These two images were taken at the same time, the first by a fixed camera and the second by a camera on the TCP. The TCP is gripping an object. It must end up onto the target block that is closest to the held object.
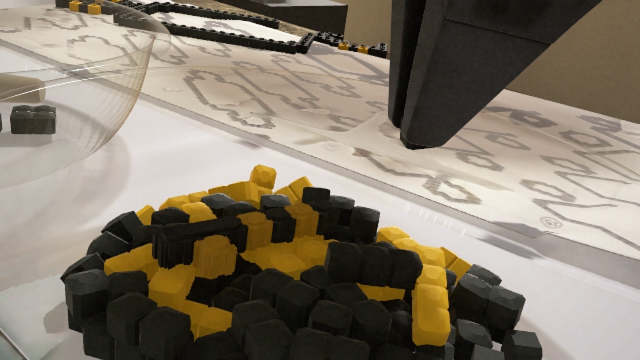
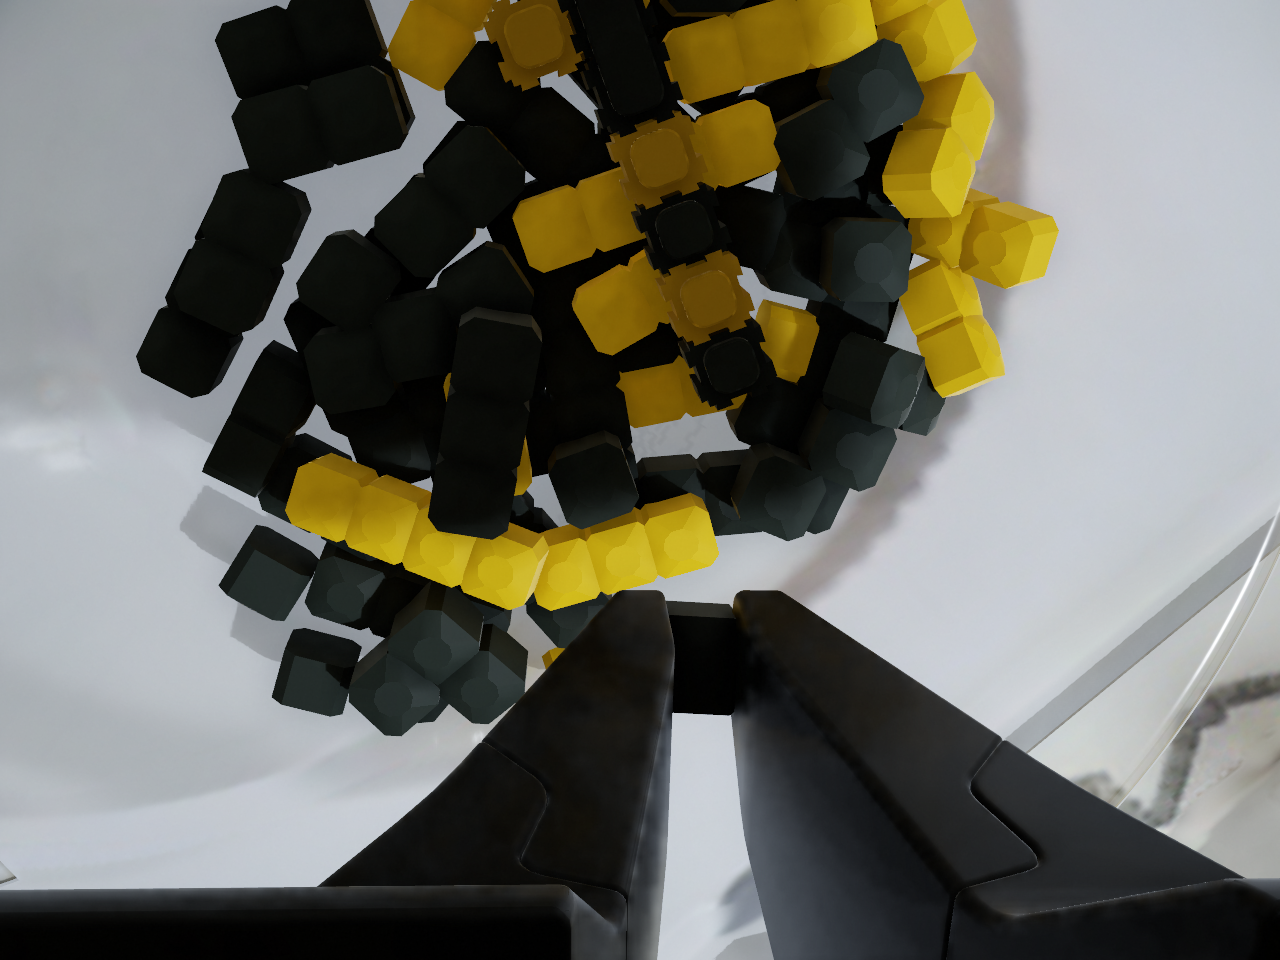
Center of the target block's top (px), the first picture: (409, 242)
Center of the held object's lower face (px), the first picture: (418, 142)
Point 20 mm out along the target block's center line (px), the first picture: (423, 177)
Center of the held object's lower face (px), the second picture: (693, 648)
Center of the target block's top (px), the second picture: (624, 561)
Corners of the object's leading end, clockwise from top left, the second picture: (649, 599), (743, 604), (736, 696), (643, 691)
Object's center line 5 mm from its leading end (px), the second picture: (698, 661)
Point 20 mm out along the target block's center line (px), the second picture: (639, 630)
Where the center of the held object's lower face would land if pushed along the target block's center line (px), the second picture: (661, 546)
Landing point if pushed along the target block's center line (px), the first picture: (398, 234)

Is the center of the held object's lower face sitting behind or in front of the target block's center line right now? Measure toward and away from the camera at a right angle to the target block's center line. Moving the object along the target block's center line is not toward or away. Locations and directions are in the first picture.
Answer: Behind

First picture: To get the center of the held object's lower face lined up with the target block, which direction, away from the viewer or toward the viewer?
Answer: Toward

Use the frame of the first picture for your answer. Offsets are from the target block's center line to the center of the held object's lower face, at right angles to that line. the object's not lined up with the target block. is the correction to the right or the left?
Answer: to the right

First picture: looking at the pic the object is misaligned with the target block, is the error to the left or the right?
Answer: to the left

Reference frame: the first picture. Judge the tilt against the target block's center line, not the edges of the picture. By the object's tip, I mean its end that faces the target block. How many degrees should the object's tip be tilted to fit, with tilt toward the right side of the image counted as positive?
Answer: -8°

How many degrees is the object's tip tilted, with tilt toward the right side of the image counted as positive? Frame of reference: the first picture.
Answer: 8°
